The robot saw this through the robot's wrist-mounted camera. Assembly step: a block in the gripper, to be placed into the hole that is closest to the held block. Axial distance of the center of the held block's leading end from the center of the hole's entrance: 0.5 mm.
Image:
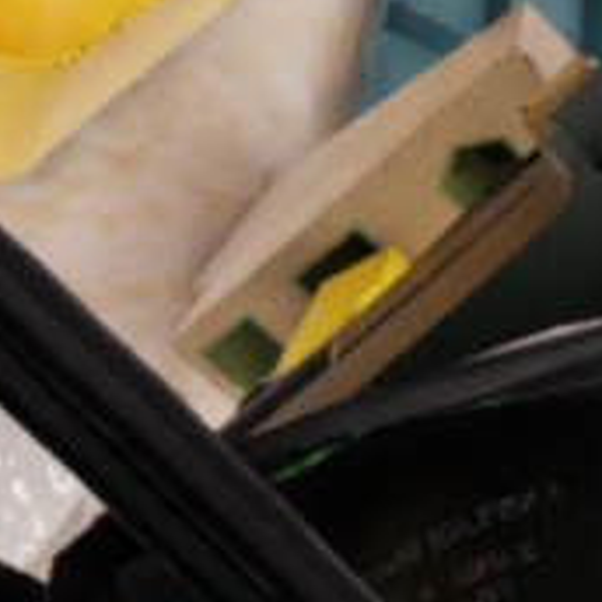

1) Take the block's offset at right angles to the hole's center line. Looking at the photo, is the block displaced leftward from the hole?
No

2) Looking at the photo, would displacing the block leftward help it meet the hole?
Yes

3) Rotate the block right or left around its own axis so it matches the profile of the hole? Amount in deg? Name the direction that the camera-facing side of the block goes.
9° left

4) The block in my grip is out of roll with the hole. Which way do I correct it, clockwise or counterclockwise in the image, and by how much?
Counterclockwise, by 9°.

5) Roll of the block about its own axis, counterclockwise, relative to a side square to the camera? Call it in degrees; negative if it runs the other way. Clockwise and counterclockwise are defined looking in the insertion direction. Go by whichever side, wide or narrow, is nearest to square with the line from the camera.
-35

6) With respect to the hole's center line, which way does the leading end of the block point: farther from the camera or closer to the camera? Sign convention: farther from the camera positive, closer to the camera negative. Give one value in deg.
1
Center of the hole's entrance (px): [355, 284]
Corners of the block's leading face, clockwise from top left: [321, 282], [393, 243], [443, 304], [370, 340]
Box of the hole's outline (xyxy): [295, 230, 419, 333]
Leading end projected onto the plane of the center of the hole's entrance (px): [382, 293]
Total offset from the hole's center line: 8 mm
